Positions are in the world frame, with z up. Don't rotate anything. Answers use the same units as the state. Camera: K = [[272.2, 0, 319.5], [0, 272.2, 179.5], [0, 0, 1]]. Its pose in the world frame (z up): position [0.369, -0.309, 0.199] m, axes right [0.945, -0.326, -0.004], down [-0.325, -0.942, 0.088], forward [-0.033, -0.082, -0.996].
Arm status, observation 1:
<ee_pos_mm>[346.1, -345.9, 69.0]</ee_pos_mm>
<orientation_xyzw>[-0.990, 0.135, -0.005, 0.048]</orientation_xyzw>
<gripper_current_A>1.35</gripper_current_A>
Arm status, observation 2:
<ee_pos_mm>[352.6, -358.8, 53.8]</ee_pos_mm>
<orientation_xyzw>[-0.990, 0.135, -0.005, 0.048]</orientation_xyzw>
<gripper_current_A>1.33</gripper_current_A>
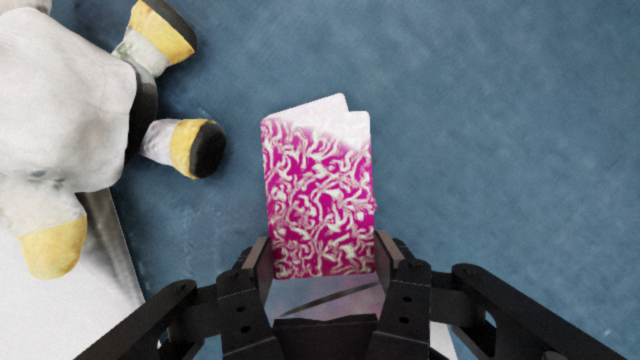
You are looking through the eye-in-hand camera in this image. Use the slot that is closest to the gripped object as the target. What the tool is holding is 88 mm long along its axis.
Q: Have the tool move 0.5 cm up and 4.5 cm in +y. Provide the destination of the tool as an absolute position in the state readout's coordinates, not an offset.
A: [352.6, -313.8, 58.8]

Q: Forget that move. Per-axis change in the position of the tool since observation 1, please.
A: [6.5, -12.9, -15.2]

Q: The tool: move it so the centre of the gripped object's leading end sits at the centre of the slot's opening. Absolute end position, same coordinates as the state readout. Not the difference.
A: [352.9, -371.0, 54.6]
